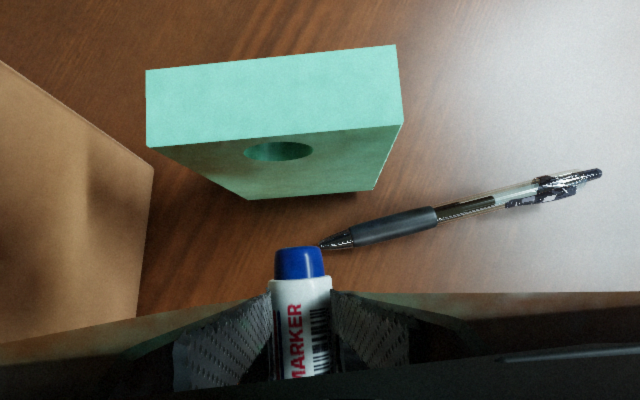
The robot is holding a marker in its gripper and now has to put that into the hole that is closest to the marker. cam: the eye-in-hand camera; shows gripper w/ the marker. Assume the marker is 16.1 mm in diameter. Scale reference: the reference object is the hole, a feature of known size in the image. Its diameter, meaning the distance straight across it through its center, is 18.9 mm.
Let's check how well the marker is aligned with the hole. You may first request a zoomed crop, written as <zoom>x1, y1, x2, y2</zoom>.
<zoom>60, 80, 380, 400</zoom>
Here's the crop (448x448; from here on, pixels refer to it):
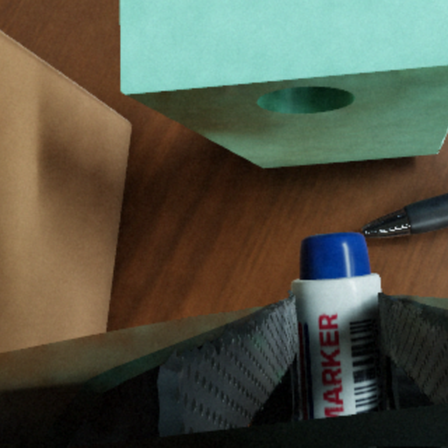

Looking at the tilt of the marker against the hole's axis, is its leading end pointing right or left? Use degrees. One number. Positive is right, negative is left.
0

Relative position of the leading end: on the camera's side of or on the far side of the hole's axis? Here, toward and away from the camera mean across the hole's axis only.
Camera's side

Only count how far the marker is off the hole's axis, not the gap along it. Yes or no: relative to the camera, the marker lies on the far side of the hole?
No

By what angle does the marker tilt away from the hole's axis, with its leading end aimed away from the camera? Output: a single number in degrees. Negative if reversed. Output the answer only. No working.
1

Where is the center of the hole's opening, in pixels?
[306, 101]

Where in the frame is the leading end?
[332, 233]

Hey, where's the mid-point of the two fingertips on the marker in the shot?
[341, 336]

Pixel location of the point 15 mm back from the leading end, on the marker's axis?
[338, 317]

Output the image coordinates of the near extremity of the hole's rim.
[304, 86]

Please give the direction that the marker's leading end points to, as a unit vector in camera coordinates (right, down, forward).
[-0.08, -0.99, 0.15]

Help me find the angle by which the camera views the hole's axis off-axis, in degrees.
74

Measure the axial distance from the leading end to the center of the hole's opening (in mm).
26

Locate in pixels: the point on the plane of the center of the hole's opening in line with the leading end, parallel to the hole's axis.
[323, 97]

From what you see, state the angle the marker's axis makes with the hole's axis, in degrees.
1
